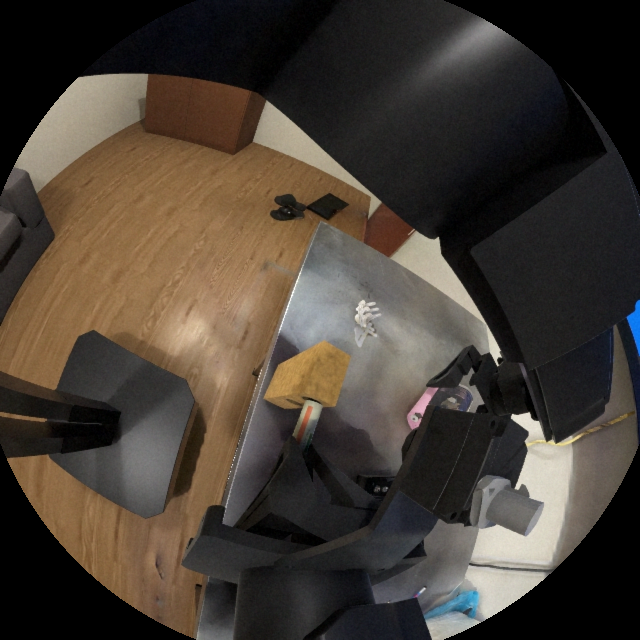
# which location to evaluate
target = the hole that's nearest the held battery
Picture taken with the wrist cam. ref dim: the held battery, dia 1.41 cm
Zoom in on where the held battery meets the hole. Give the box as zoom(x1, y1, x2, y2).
zoom(250, 370, 350, 470)
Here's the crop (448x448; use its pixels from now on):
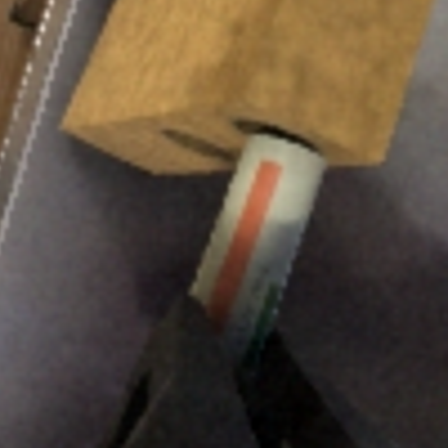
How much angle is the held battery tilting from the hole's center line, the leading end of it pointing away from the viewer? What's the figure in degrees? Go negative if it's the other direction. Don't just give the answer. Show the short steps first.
If it were straight, the held battery would be seen about 78° from end-on
It's seen about 77° from end-on
Its rear end leans 78 - 77 = 1° toward the viewer, so its leading end points away from the viewer
Answer: 1
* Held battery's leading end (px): (288, 146)
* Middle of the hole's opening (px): (275, 137)
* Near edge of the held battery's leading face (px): (292, 137)
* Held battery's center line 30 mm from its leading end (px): (230, 308)
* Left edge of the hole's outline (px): (234, 122)
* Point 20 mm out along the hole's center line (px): (235, 244)
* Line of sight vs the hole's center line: 77°
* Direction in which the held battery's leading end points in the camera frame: [0.31, -0.78, 0.54]
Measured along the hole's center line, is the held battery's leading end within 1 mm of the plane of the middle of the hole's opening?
Yes
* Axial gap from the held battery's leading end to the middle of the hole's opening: 0.7 mm
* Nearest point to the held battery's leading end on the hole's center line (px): (273, 141)
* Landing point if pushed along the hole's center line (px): (290, 143)
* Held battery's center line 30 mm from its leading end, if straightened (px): (228, 307)
